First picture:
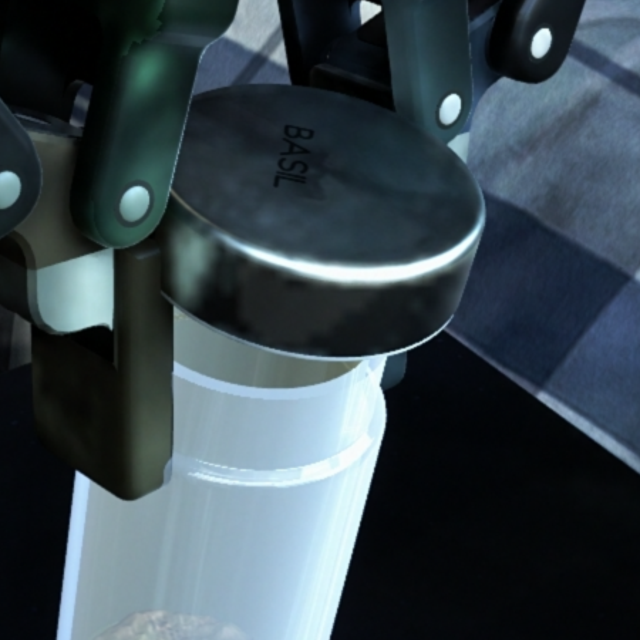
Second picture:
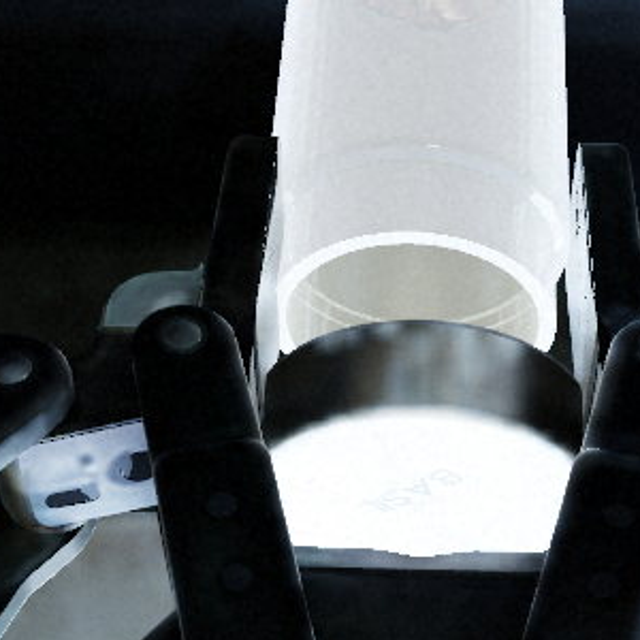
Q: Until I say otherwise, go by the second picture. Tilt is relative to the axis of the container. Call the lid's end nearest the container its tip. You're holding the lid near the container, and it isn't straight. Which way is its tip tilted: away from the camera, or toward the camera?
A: toward

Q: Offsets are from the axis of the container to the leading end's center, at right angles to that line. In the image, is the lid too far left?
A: No

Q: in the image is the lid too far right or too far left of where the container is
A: too far right

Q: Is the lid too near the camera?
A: No

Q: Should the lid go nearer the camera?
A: Yes

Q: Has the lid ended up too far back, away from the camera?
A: Yes
